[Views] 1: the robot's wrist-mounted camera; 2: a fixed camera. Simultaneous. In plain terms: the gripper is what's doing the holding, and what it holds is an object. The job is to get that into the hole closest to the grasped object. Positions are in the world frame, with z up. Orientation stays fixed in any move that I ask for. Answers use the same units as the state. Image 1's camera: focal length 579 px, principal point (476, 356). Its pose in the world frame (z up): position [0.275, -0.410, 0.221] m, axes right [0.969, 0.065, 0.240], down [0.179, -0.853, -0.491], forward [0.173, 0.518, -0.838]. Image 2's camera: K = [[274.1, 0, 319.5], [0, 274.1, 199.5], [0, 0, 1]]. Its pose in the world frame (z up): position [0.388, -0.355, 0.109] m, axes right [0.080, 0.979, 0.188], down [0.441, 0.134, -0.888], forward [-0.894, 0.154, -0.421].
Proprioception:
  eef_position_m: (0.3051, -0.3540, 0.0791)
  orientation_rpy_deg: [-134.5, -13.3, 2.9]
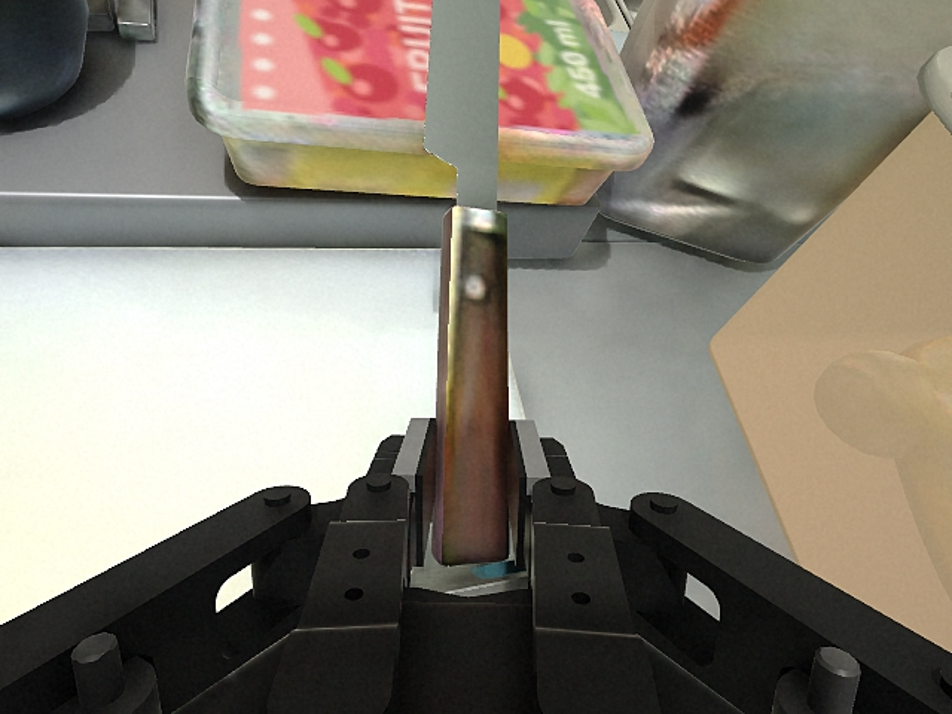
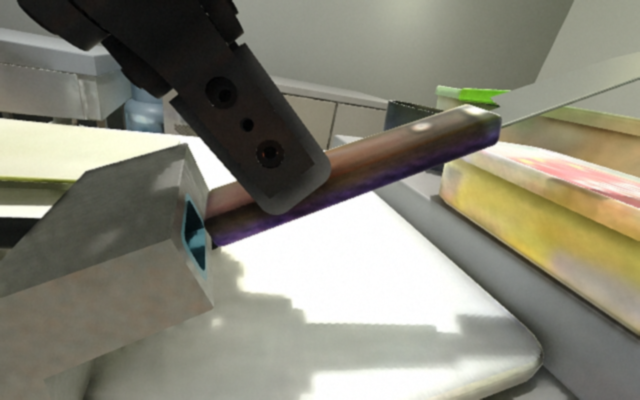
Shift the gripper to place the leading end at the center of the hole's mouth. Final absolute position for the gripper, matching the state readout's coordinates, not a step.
(0.3182, -0.3542, 0.0822)
